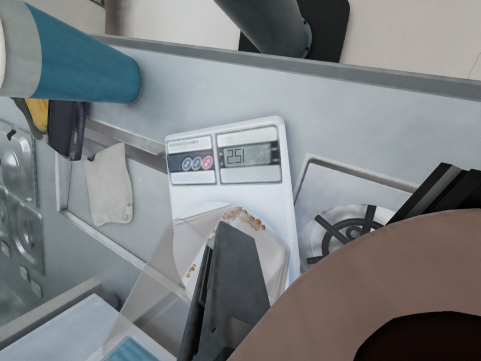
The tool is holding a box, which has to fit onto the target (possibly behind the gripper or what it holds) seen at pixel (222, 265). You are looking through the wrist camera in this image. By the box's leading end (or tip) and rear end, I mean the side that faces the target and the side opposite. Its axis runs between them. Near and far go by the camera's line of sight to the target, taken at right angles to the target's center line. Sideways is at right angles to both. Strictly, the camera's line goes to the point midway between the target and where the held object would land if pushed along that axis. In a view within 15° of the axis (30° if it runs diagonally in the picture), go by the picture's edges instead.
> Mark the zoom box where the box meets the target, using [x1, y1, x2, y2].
[140, 91, 410, 361]
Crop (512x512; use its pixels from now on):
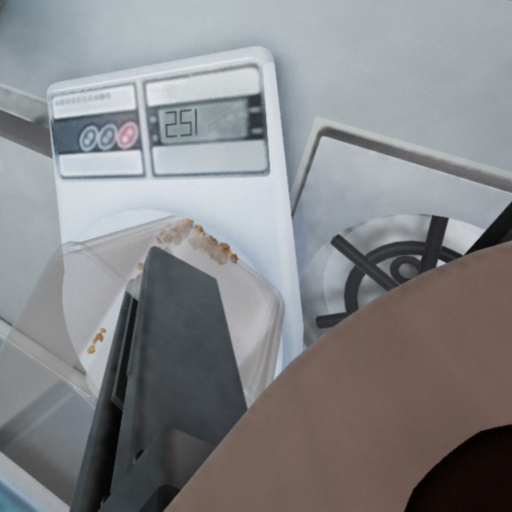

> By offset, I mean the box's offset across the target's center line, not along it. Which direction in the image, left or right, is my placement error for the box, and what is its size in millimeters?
Right, 8.7 mm

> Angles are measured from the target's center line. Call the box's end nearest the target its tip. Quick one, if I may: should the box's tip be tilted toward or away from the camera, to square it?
Toward

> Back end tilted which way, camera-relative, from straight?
Toward the camera.

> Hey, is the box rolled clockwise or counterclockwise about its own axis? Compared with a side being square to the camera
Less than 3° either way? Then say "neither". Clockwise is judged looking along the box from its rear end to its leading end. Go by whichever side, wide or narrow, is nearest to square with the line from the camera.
Counterclockwise

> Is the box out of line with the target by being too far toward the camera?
Yes

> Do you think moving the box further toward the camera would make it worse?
Yes

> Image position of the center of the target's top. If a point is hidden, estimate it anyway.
(156, 329)

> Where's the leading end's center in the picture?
(165, 343)

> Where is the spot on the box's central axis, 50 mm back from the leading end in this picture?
(112, 405)

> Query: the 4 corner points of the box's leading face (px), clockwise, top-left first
(176, 205), (295, 297), (155, 470), (65, 379)

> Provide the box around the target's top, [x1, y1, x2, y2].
[61, 211, 279, 444]

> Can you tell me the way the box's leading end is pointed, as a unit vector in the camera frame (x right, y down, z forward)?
[0.37, -0.09, 0.93]

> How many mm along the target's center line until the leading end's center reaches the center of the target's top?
15.1 mm

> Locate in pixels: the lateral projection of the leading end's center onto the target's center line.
(141, 344)

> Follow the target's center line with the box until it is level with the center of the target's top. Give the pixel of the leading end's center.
(178, 328)

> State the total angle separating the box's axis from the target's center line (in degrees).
6°
